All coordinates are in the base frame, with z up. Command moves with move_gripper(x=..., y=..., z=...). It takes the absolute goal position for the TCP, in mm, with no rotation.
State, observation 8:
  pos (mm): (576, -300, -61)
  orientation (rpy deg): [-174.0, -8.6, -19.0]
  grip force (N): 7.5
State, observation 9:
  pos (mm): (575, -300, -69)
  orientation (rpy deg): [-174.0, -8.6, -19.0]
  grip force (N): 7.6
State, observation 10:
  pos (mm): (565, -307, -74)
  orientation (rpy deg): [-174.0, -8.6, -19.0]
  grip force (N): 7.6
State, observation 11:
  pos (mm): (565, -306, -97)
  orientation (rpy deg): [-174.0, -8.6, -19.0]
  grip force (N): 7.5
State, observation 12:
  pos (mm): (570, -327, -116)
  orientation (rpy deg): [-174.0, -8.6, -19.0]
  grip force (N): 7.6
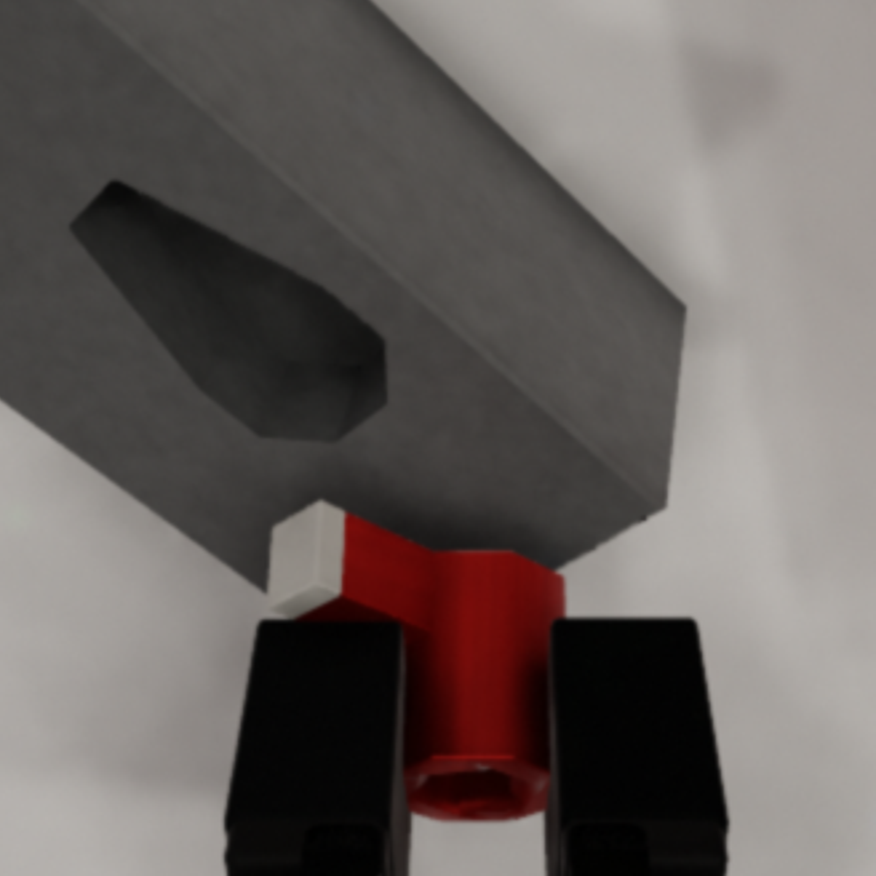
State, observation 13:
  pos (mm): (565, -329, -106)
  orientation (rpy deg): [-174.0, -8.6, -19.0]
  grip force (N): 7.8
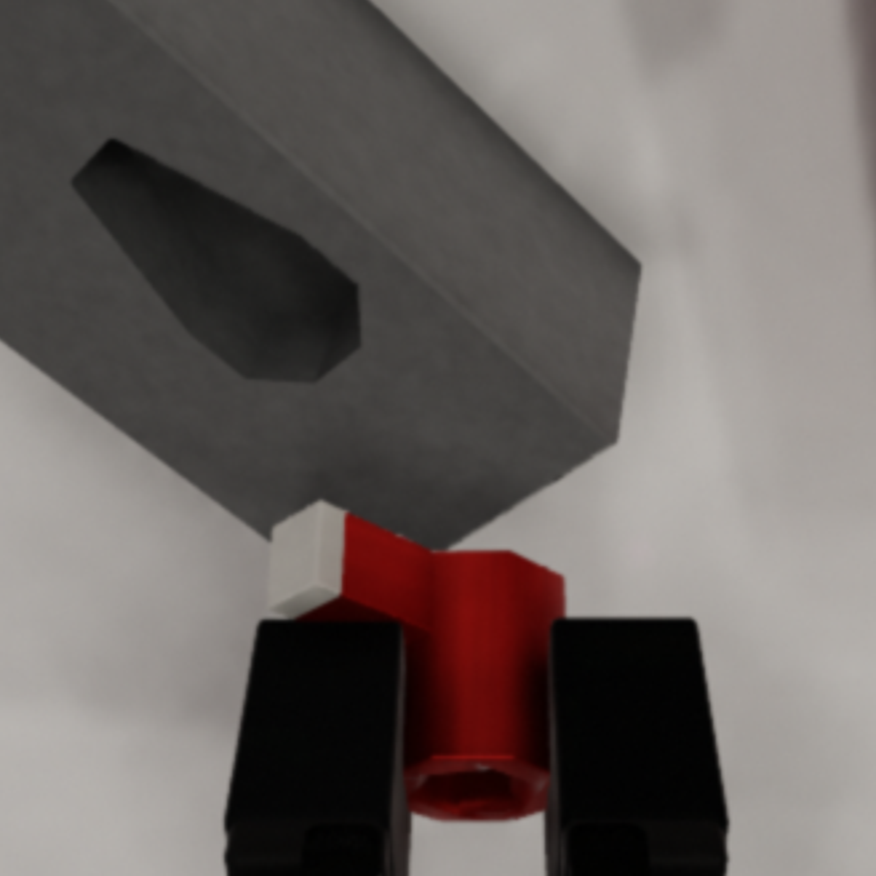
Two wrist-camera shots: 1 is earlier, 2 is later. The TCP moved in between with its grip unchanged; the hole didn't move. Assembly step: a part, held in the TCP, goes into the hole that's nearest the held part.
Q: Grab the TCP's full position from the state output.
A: (565, -329, -106)
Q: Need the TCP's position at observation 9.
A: (575, -300, -69)
